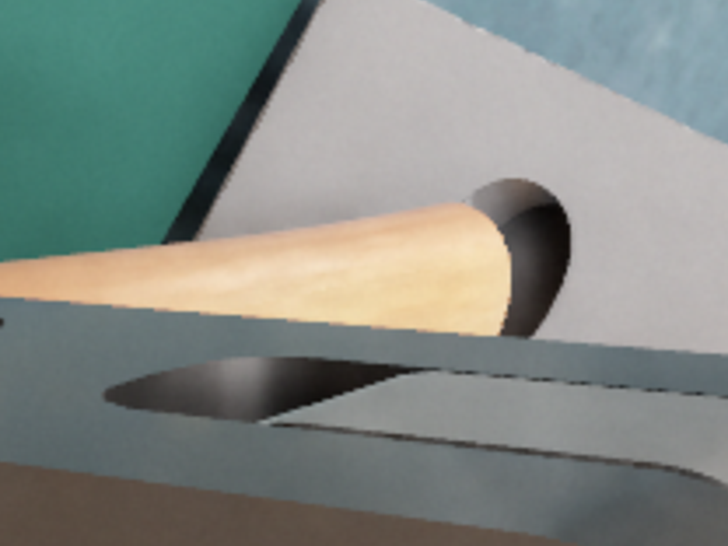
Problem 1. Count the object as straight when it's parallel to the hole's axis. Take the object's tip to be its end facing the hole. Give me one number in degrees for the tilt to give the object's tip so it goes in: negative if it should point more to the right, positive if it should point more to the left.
+13°

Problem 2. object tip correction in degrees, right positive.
-13

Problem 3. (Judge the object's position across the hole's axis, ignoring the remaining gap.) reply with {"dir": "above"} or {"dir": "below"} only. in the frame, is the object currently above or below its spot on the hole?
{"dir": "below"}

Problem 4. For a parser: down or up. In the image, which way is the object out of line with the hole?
down

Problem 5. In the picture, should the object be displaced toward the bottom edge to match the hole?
No

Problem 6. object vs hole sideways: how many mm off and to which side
1.0 mm, left

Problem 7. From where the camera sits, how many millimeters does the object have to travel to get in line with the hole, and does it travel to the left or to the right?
1.0 mm, to the right

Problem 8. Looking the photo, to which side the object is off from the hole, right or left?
Left

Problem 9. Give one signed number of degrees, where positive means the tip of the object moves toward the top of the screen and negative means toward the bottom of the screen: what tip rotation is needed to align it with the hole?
-11
